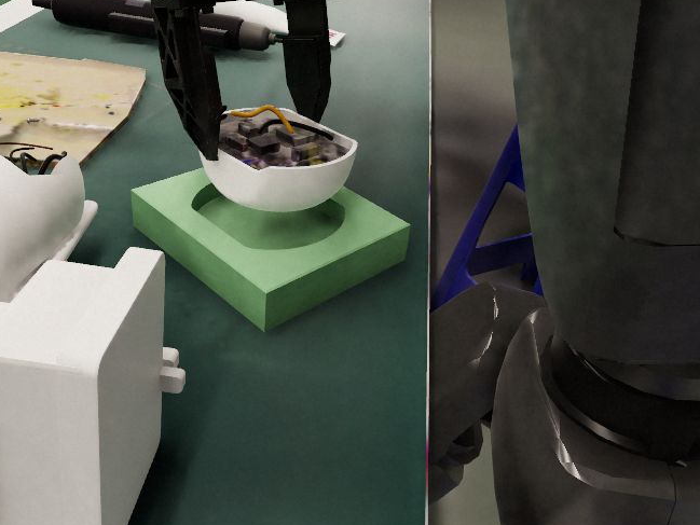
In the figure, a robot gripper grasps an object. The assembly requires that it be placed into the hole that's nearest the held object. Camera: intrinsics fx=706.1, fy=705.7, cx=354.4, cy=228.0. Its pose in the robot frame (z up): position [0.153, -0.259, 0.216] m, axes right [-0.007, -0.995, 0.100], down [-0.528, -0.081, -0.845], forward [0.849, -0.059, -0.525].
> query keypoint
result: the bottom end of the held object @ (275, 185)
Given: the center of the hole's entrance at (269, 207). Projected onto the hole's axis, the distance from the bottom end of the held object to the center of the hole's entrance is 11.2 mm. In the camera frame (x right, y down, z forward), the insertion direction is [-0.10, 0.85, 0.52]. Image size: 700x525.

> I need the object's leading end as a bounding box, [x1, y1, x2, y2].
[215, 161, 333, 213]
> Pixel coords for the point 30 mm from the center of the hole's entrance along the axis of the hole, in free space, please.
(271, 156)
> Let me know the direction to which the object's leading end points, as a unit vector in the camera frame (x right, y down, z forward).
[-0.10, 0.87, 0.48]
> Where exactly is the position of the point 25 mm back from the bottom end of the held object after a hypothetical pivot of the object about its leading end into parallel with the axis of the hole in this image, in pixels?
(277, 142)
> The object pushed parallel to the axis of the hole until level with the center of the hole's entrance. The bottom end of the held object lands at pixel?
(274, 203)
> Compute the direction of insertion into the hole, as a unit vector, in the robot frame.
[0.00, 0.00, -1.00]
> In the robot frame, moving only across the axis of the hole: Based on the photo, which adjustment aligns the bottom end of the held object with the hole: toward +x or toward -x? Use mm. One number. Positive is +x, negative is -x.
-4.1
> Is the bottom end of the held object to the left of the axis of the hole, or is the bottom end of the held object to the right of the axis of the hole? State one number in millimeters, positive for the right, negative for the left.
2.5
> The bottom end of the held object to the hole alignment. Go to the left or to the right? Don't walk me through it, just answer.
left
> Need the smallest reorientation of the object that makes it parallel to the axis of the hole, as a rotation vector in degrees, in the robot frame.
[0, -3, 0]
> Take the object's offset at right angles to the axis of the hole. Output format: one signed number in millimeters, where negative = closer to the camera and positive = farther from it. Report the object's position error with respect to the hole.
3.9
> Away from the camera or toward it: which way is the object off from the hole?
away
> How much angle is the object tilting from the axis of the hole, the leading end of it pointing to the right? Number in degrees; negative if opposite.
-0.5
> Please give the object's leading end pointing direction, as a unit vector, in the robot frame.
[-0.05, 0.00, -1.00]
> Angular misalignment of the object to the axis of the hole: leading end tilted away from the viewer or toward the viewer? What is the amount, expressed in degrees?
2.7 degrees toward
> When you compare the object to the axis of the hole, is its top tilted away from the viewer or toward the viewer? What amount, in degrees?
2.7 degrees away
